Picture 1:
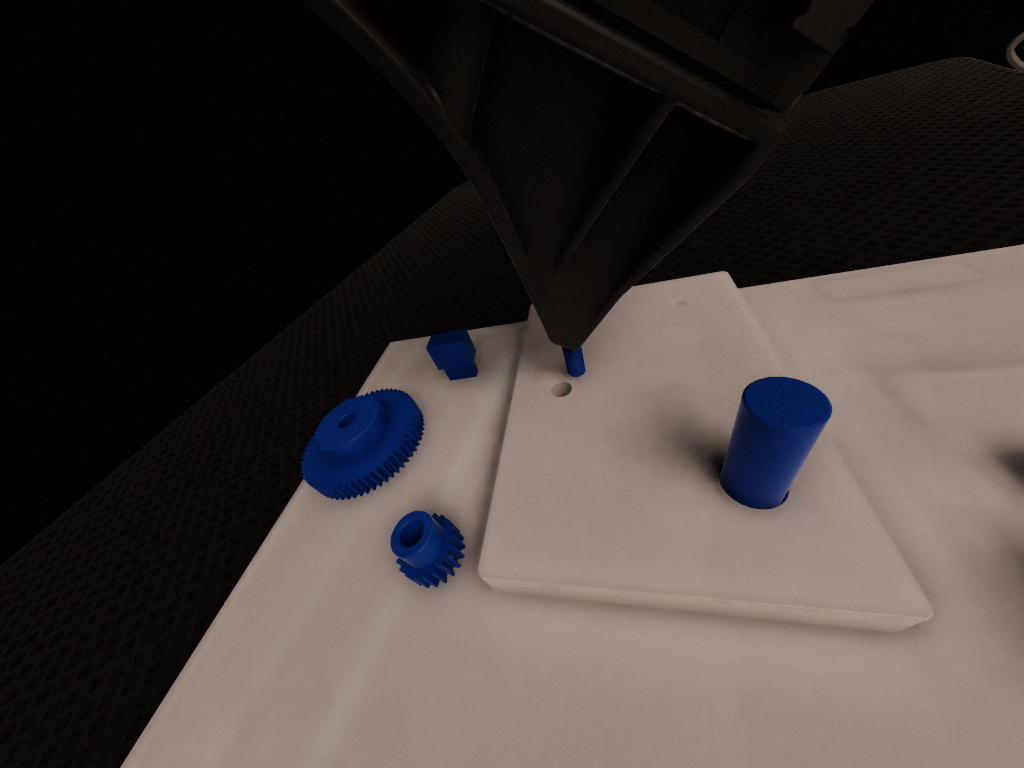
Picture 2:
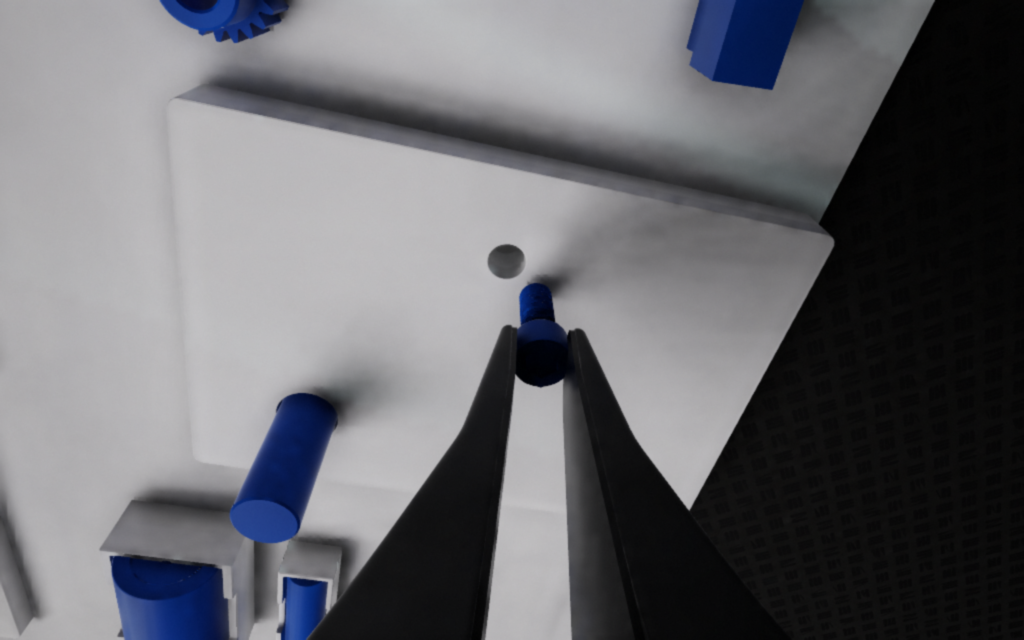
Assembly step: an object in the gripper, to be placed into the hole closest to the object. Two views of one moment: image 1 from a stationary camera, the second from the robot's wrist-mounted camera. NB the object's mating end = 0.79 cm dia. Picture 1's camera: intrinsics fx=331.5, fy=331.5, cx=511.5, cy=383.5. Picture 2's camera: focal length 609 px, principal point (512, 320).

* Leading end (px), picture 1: (576, 371)
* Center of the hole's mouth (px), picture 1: (561, 389)
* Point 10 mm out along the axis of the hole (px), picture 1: (556, 372)
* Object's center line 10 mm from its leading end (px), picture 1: (573, 354)
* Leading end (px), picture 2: (535, 296)
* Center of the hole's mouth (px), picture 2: (506, 262)
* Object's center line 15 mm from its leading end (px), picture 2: (538, 329)
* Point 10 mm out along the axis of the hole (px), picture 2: (507, 282)
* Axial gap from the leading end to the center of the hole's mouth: 1.6 mm
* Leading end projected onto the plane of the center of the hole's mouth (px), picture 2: (535, 292)
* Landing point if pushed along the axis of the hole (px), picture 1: (577, 374)
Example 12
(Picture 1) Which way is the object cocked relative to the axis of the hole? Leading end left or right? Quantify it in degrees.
0°
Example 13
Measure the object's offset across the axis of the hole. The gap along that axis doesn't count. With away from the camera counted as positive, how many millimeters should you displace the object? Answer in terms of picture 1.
-7.1 mm
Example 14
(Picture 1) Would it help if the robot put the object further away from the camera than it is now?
No
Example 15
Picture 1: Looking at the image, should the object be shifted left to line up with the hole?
Yes
